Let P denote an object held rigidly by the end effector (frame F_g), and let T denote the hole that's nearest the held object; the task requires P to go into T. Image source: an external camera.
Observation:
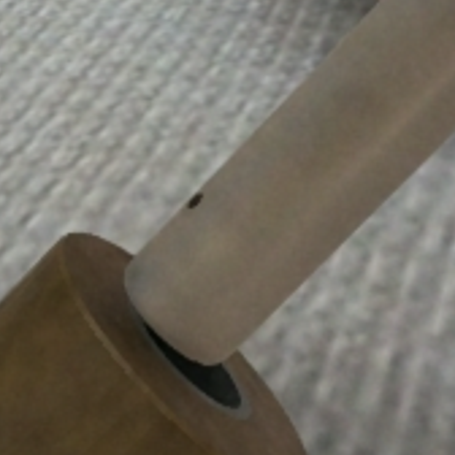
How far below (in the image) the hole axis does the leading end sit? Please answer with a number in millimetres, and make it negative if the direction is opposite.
-4.5
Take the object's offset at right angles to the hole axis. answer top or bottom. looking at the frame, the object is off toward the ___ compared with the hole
top
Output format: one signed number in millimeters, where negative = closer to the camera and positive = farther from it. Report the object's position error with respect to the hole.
-6.9
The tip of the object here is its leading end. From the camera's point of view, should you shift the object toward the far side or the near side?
The far side
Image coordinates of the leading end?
(164,323)
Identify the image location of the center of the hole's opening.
(189,353)
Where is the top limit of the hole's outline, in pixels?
(140,301)
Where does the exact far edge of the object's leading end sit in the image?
(176,313)
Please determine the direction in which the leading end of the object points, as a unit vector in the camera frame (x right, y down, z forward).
[-0.69, 0.71, 0.15]
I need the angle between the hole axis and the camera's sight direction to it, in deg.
74.9°
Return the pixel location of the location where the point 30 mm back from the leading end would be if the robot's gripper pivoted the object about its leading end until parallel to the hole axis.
(354,134)
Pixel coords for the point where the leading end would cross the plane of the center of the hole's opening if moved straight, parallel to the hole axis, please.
(151,336)
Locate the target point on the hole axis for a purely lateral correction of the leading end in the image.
(202,341)
